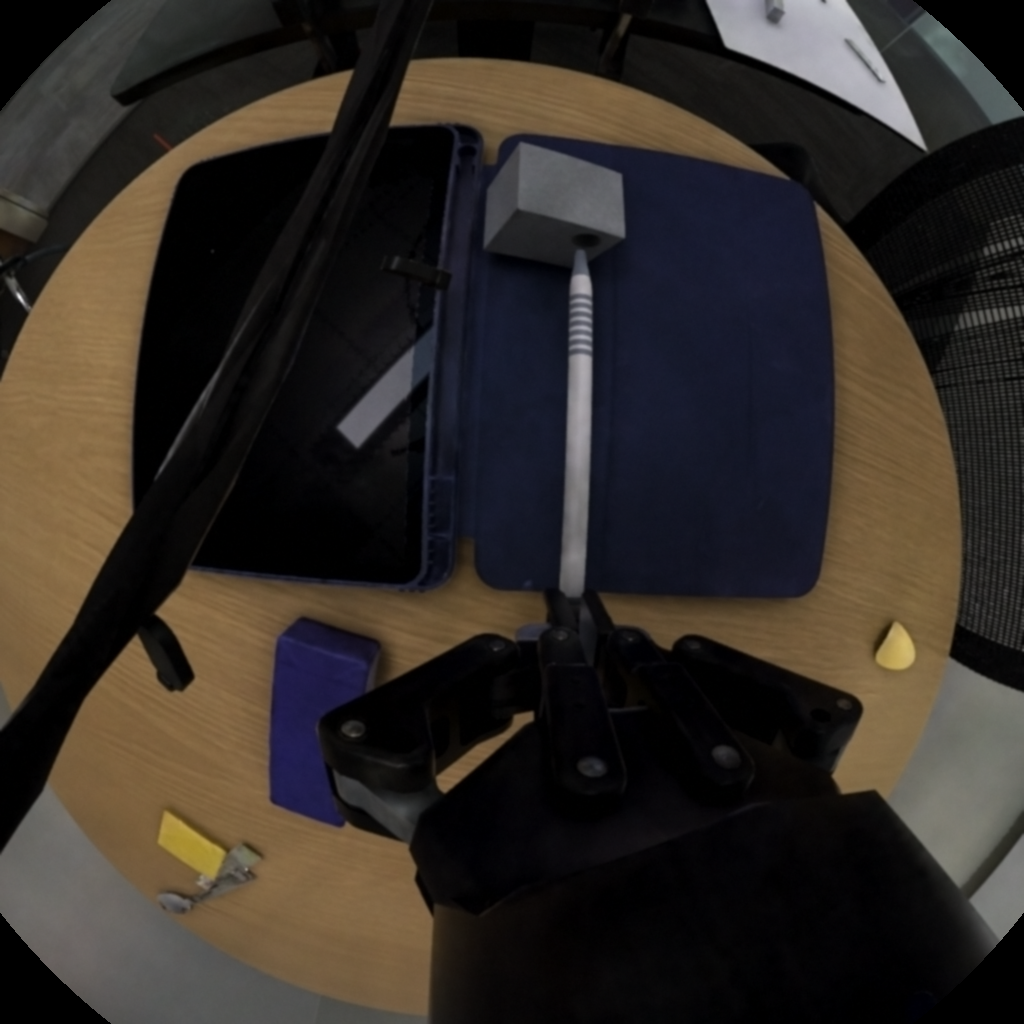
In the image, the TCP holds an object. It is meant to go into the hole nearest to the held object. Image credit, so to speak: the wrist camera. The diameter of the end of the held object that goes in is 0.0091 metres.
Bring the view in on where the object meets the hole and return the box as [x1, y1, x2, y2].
[530, 200, 650, 320]
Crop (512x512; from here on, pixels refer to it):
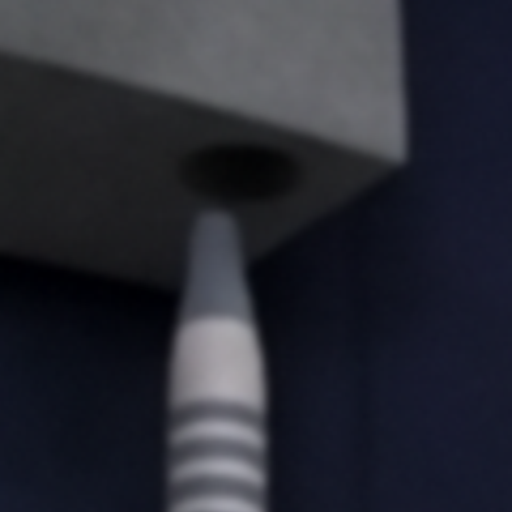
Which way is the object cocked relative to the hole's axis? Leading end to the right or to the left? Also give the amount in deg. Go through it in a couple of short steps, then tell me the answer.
Leading end at x=215, y=217
20 mm back along its center line: x=216, y=384
If it were straight, that would be at x=215, y=396
The difference has a component of 1.5 px to the right
At about 10.46 px/mm, that's 1.5 / 10.46 = 0.1 mm
Its rear end leans asin(0.1 / 20) = 0° that way
=> 0 degrees
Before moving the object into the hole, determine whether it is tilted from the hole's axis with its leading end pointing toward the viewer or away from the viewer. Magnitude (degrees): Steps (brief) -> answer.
If it were straight, the object would be seen about 64° from end-on
It's seen about 55° from end-on
Its rear end leans 64 - 55 = 9° toward the viewer, so its leading end points away from the viewer
=> 9 degrees away
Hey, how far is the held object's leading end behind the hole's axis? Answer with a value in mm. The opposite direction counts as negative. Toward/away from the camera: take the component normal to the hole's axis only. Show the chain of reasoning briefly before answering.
Leading end at x=215, y=217, hole at x=240, y=173
Gap along the axis ≈ 7.6 mm
Pushed straight in, it lands at x=214, y=152
Its miss has a component of 20.3 px toward the viewer
Scale that way ≈ 4.39 px/mm
Offset = 20.3 / 4.39 = 4.6 mm
=> -4.6
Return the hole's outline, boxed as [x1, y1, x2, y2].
[173, 143, 307, 202]
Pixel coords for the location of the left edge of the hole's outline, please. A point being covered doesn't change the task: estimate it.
x=173, y=172
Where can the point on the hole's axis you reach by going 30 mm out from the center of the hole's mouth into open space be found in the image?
x=241, y=435
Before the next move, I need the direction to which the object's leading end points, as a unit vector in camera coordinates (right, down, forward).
[0.05, -1.00, 0.02]
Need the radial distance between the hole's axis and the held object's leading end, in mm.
5.3
